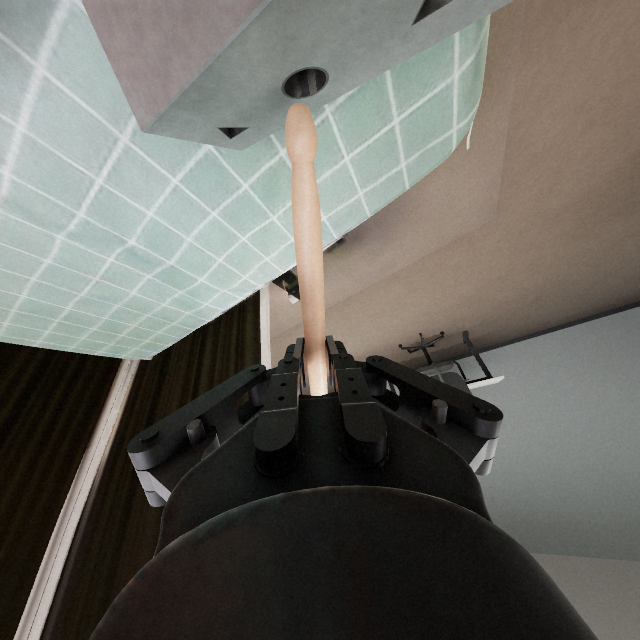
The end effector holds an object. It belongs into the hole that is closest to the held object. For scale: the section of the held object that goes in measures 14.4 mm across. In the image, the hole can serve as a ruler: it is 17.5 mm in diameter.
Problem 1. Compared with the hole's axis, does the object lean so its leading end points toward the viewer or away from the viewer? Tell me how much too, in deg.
Toward, 6°

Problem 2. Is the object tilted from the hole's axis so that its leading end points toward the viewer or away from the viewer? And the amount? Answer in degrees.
Toward, 6°

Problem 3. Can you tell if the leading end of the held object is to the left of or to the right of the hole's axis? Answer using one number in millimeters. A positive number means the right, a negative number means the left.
-3.9

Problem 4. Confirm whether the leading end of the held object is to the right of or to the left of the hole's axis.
Left

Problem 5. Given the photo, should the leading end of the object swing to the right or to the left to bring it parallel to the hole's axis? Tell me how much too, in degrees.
Left, 8°

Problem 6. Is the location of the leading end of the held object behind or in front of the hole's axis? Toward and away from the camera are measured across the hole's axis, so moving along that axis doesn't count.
In front
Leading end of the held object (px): [298, 105]
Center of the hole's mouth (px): [305, 84]
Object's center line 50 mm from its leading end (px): [307, 235]
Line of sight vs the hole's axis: 67°
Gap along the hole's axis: 6.4 mm
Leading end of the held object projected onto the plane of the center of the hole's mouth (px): [294, 82]
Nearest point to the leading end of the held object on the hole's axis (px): [308, 106]
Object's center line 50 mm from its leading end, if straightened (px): [321, 235]
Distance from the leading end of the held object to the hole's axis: 4.9 mm
